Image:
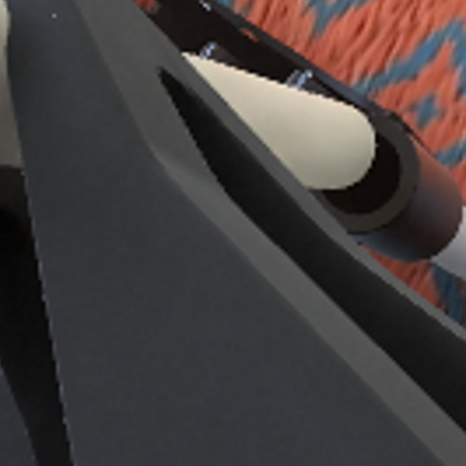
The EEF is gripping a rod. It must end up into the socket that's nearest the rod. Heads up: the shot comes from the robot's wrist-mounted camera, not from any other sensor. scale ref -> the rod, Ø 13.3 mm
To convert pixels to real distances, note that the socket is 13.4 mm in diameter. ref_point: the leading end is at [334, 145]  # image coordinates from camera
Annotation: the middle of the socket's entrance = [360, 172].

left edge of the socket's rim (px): [319, 174]
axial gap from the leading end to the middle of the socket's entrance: 5 mm
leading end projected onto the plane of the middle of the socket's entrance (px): [343, 152]
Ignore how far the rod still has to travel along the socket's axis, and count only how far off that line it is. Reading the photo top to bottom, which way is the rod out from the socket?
Toward the top
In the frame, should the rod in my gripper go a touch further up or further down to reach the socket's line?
down
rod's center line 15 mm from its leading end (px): [304, 139]
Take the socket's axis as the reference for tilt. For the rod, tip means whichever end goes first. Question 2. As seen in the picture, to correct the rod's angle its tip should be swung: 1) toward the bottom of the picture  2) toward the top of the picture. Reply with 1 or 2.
1
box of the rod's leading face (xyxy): [293, 103, 375, 188]
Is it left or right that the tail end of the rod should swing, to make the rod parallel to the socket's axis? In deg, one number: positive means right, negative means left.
-1
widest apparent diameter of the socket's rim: 86 px
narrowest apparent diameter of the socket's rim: 79 px
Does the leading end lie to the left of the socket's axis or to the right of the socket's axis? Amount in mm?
3 mm left
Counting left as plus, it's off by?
3 mm
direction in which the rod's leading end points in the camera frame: [0.22, 0.19, 0.96]
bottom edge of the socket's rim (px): [359, 215]
